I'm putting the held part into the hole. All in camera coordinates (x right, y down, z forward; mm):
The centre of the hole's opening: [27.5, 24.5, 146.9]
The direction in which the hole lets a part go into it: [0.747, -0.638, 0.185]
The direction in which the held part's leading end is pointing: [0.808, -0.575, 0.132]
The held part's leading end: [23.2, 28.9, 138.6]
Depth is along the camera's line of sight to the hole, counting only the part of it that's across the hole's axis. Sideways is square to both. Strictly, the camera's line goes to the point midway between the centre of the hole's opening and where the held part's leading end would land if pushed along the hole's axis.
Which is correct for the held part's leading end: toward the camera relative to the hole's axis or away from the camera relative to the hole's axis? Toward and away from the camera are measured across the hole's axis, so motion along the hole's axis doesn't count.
toward

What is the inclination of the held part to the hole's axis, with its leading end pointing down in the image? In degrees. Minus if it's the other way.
+6

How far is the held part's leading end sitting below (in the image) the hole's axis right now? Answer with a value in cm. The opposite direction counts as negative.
+0.23

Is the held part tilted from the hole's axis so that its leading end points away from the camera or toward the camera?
toward
